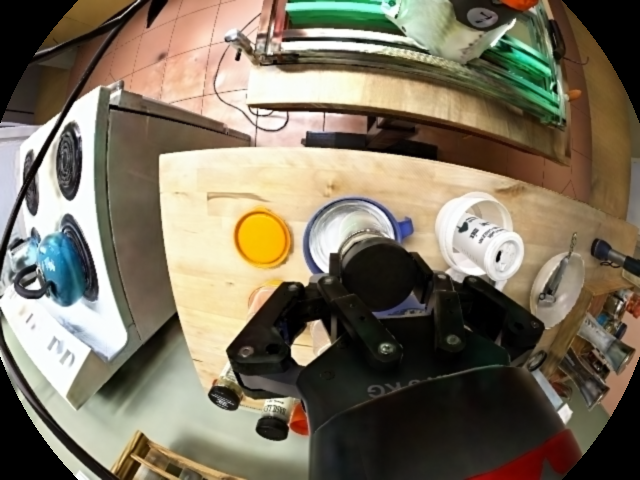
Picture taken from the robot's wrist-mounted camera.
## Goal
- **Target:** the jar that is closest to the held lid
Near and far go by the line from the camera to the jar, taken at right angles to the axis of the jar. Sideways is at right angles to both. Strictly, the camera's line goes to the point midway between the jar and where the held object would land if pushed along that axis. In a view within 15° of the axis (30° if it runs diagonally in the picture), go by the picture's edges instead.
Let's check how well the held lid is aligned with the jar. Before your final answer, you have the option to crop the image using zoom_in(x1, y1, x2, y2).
zoom_in(280, 230, 420, 370)
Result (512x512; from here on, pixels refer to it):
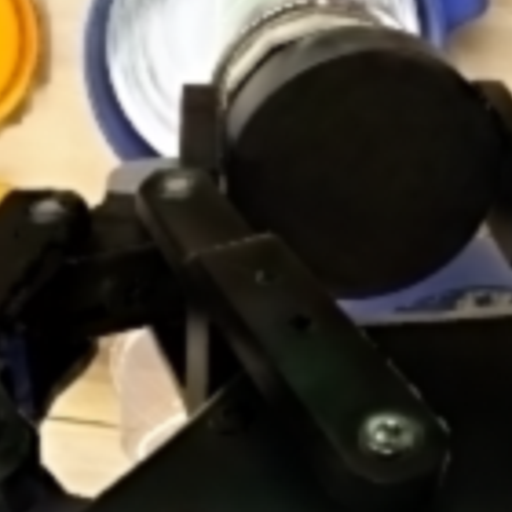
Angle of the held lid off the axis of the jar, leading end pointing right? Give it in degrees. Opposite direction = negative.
-2
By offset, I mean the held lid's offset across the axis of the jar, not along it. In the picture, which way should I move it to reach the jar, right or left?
left
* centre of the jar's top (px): (326, 126)
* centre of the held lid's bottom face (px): (354, 153)
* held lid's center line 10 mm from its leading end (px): (364, 177)
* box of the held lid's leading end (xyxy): [220, 24, 481, 266]
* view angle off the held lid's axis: 28°
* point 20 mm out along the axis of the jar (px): (337, 167)
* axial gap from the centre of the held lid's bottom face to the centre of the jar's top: 17.4 mm
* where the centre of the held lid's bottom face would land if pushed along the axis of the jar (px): (343, 118)
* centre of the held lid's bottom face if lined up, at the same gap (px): (336, 161)
